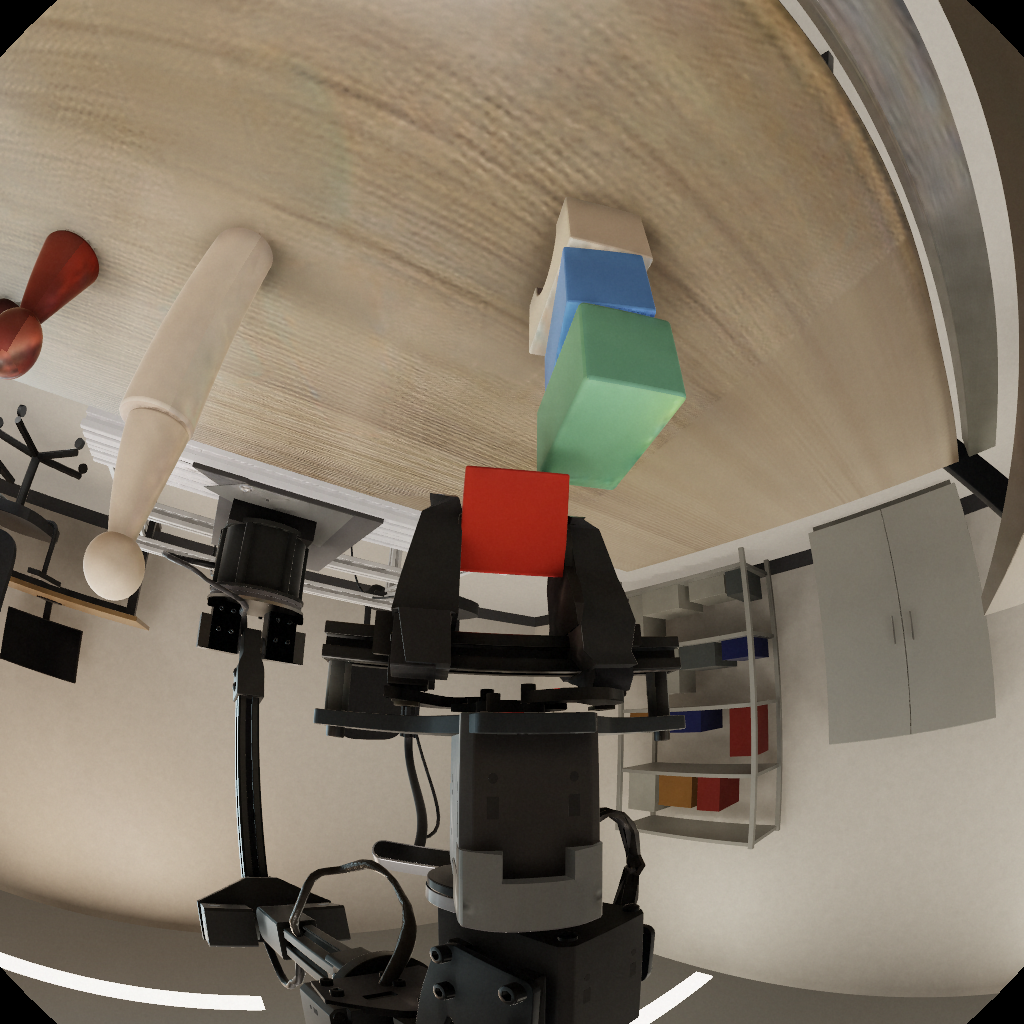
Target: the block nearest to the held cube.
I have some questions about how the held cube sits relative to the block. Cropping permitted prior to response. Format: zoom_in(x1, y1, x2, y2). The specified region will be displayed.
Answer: zoom_in(300, 230, 780, 710)
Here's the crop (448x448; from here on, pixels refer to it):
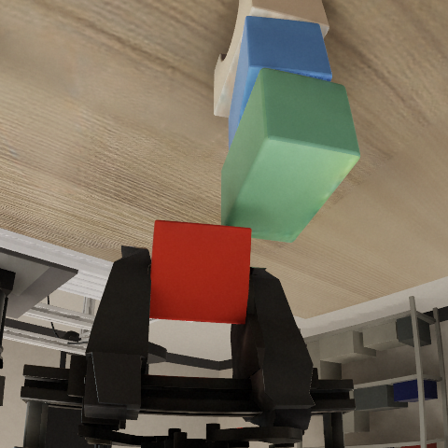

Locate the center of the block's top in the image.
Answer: (282, 201)

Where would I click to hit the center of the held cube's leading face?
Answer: (198, 232)

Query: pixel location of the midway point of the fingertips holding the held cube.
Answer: (194, 268)

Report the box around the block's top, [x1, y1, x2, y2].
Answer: [219, 138, 364, 244]

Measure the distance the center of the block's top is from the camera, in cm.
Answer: 14.3 cm

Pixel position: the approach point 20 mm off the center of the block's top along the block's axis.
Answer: (286, 258)

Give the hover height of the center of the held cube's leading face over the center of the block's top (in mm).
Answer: 6.2

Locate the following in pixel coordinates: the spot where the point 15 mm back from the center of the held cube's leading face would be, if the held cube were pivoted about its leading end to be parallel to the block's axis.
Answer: (196, 273)

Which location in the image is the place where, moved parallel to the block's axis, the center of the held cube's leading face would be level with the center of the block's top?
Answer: (198, 216)

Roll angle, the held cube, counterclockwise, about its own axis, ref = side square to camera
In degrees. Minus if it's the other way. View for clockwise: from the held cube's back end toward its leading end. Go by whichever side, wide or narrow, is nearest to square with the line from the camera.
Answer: -6

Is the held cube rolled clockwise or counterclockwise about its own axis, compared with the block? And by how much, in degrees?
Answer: 2° counterclockwise

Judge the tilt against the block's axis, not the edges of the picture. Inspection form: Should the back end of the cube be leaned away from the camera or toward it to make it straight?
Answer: The back end should be leaned 16° toward the camera.

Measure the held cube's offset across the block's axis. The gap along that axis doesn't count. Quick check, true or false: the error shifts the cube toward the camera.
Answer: False

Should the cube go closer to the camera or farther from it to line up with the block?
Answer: Closer

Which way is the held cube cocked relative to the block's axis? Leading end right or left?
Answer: Right

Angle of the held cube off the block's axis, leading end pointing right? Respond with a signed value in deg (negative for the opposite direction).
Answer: 3

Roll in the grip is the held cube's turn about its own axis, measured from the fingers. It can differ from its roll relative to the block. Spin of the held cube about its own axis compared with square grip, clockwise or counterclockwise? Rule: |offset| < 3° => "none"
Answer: none

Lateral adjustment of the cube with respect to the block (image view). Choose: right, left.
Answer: Right
